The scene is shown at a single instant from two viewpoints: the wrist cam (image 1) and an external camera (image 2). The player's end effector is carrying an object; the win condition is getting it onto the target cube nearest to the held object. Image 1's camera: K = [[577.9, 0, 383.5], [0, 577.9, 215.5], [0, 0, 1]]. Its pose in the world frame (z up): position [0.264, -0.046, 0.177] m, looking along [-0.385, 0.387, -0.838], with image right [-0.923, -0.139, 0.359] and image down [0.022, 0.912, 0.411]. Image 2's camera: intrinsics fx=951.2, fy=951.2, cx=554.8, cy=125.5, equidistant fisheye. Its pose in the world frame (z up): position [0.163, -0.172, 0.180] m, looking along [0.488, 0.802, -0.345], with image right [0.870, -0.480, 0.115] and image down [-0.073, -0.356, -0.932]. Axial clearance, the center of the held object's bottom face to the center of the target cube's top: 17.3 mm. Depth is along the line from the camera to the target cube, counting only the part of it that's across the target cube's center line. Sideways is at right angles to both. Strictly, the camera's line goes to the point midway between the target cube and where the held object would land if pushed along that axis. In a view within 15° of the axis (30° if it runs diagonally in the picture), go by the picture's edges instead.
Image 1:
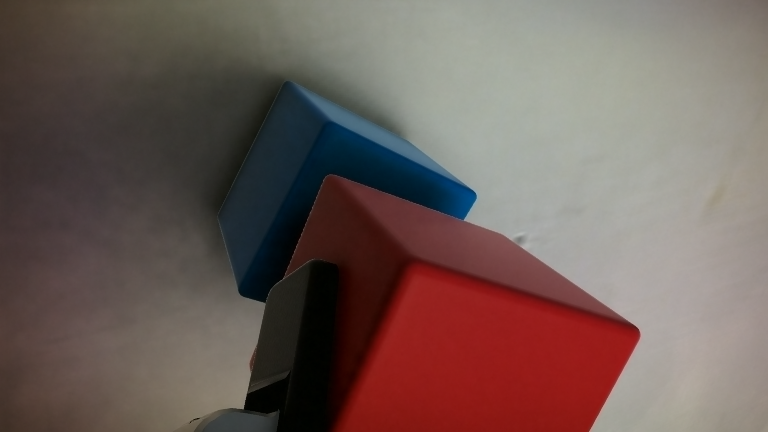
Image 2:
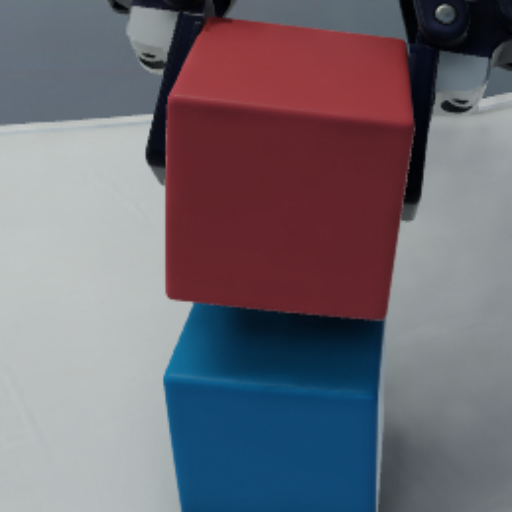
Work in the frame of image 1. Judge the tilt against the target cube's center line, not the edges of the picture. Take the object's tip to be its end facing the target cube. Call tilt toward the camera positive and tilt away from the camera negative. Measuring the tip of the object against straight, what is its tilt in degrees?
-6°

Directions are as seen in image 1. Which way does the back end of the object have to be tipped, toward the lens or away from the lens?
Away from the lens

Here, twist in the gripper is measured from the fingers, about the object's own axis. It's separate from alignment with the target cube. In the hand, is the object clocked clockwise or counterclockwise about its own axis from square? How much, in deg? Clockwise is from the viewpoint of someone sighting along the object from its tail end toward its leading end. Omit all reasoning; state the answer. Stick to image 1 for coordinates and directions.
counterclockwise, 5°

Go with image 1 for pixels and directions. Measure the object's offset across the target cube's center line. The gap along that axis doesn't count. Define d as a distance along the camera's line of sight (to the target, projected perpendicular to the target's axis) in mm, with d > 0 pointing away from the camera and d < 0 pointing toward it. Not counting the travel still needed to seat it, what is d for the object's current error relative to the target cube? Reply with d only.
3.3

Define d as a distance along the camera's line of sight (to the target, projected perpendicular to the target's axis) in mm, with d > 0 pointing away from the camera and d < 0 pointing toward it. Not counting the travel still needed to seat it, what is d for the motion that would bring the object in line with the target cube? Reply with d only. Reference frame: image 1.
-3.3

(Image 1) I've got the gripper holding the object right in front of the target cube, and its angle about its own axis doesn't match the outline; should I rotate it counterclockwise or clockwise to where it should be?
Rotate it 5° clockwise.

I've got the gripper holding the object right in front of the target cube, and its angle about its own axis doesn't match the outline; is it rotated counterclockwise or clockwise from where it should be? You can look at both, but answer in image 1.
It's rotated 5° counterclockwise from where it should be.
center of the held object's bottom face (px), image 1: [380, 296]
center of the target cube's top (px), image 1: [365, 244]
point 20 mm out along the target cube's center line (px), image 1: [393, 282]
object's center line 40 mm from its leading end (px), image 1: [451, 395]
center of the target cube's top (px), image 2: [282, 326]
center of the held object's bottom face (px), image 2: [282, 253]
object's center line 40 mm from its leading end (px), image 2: [295, 102]
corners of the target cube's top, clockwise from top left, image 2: [206, 267], [388, 282], [377, 395], [160, 375]
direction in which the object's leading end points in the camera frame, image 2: [-0.20, 0.90, 0.40]
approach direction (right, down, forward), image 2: [-0.12, 0.93, 0.34]
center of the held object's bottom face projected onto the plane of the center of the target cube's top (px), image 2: [283, 314]
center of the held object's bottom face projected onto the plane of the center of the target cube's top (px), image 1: [357, 262]

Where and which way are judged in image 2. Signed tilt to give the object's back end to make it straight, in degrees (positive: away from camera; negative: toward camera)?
+5°
